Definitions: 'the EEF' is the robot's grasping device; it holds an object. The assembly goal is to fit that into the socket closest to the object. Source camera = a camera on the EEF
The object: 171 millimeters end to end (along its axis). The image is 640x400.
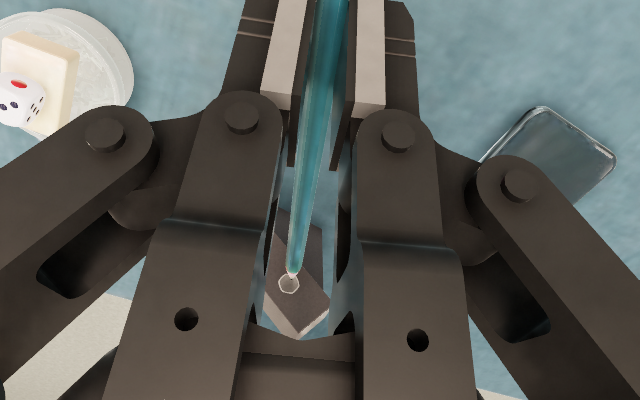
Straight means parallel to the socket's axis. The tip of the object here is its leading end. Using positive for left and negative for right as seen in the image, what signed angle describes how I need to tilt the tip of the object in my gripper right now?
4°
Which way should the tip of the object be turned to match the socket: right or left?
Left
